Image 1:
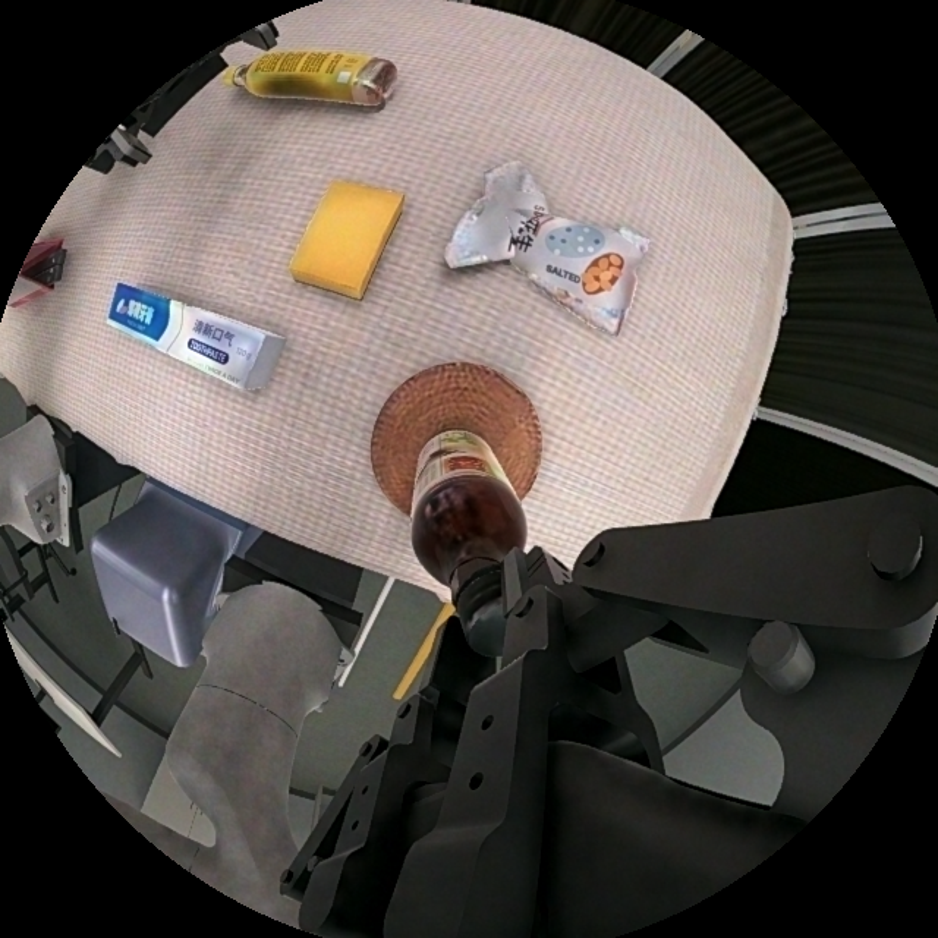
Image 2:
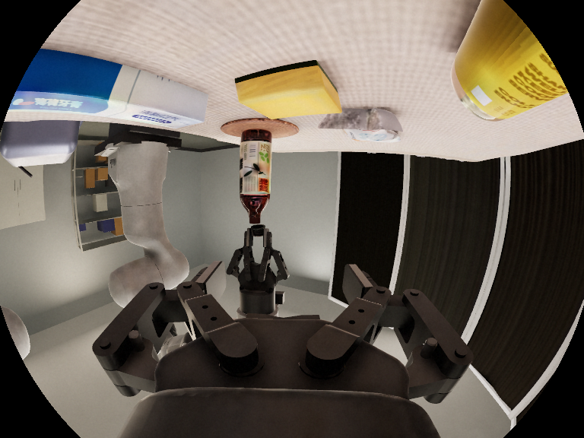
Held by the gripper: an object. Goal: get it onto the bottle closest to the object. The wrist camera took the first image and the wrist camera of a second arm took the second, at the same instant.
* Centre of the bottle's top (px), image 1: (483, 600)
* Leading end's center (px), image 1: (494, 596)
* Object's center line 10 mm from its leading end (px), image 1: (503, 614)
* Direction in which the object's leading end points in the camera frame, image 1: [-0.23, -0.35, 0.91]
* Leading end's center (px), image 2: (258, 226)
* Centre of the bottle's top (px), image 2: (254, 222)
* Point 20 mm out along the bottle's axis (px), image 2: (254, 232)
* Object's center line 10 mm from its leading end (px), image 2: (258, 231)
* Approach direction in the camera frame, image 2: [0.03, -0.98, -0.17]
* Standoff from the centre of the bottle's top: 6.7 mm
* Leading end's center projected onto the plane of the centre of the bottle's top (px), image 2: (258, 223)
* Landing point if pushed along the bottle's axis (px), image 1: (492, 584)
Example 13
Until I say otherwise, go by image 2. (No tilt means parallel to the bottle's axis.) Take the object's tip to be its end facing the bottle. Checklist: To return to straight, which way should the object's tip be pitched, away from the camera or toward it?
The tip should be pitched 7° away from the camera.
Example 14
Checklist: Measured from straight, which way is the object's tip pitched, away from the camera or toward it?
The tip is pitched 7° toward the camera.
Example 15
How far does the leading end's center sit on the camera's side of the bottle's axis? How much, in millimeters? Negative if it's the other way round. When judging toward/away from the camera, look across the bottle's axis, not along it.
4.4
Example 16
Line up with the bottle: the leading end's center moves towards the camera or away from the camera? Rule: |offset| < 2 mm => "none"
Away
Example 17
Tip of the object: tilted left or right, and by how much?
Left by 5°
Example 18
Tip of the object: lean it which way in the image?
Right
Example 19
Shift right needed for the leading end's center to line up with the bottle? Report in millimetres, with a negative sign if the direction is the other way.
-6.7
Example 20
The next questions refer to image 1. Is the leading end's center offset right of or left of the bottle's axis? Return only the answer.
Right
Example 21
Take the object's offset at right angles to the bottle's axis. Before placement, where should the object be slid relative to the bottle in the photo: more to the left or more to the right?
It should be slid more to the left.
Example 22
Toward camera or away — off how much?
6.6 mm toward the camera.
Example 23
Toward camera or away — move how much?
6.6 mm away from the camera.
